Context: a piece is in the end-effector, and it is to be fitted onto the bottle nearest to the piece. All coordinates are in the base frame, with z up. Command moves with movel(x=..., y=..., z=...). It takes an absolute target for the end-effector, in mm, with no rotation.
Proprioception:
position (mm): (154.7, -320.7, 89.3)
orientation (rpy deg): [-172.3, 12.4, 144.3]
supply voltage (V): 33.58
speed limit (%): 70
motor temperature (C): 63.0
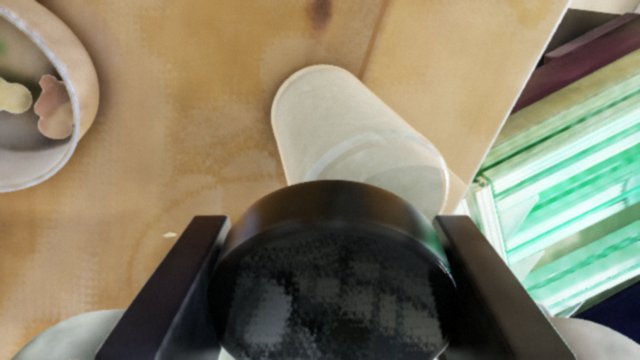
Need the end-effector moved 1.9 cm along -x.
movel(x=135.7, y=-320.7, z=89.3)
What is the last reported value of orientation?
[-172.3, 12.4, 144.3]
